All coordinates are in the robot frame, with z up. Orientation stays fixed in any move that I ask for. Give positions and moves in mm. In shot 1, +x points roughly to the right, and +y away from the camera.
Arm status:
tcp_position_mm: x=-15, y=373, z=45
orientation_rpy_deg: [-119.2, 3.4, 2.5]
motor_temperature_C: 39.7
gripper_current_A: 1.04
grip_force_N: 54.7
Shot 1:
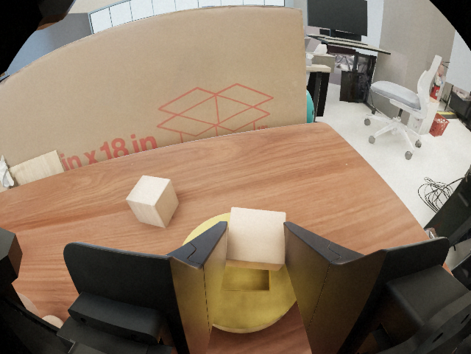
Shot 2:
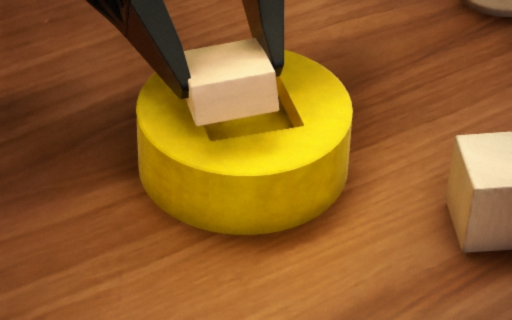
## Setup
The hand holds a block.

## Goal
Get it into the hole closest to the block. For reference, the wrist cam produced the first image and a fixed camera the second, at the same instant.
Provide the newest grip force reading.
54.7 N

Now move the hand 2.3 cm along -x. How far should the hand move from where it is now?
x=-23, y=0, z=0

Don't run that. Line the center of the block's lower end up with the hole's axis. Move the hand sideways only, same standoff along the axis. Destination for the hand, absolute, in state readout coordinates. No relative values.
x=-23, y=365, z=45
